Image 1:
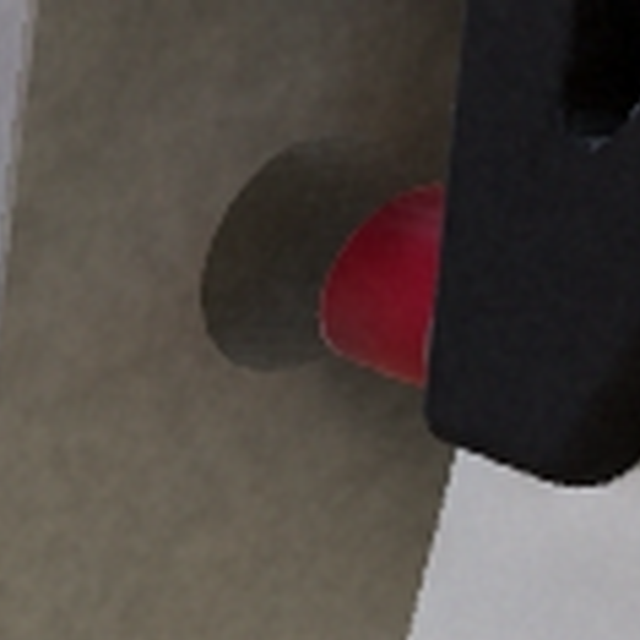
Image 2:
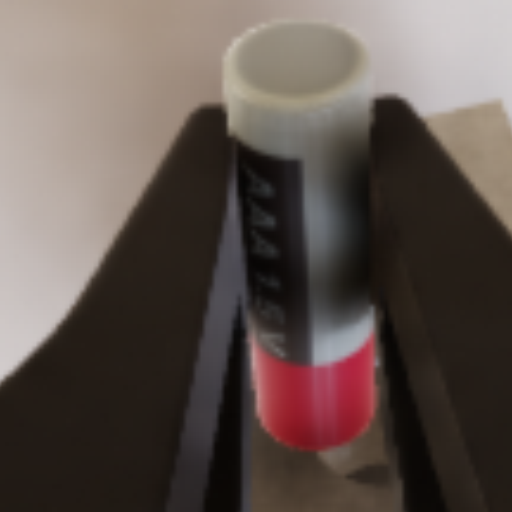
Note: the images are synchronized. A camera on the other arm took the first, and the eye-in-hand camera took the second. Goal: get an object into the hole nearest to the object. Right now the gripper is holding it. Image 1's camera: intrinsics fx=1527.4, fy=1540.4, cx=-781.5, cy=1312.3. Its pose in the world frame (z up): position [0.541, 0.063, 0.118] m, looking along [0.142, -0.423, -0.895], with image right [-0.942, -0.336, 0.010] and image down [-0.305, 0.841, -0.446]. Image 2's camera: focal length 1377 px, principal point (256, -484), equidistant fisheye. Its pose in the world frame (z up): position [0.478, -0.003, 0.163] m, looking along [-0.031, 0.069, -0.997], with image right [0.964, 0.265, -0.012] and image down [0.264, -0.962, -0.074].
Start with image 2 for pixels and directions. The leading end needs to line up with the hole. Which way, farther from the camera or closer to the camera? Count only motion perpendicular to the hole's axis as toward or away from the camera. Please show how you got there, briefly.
Image 2: leading end at (317, 414), hole at (386, 419)
Image 1: leading end at (388, 272), hole at (304, 255)
Let g be the gap along the axis, d the offset away from image 2's camera, and s the offset to the right in image 2
s ≈ -6.1 mm
In image 2 it looks 0.5 mm out along the axis: 0.43 g + 0.9 d + 0.05 s = 0.5
In image 1 it looks 5.3 mm out along the axis: 0.51 g - 0.07 d - 0.86 s = 5.3
Solving: g = 0.2 mm, d = 0.8 mm
Answer: closer
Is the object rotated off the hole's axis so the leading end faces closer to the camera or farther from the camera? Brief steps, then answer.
Leading end at (317, 414)
30 mm back along its center line: (304, 196)
If it were straight, that would be at (300, 244)
The difference has a component of 50.7 px farther from the camera
At about 10.72 px/mm, that's 50.7 / 10.72 = 4.7 mm
Its back end leans asin(4.7 / 30) = 9° that way, so its leading end points closer to the camera
Answer: closer
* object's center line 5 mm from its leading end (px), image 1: (429, 284)
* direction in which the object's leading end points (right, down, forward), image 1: [0.01, -0.67, 0.75]
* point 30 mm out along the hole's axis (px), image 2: (385, 250)
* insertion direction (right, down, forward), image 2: [0.07, 0.89, 0.44]
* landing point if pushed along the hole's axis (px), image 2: (317, 416)
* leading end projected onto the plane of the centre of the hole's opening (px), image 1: (385, 272)
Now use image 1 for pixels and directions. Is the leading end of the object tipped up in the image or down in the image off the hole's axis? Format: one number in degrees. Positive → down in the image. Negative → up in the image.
-9
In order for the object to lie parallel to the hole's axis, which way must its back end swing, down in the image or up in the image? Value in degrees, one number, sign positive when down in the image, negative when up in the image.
-9
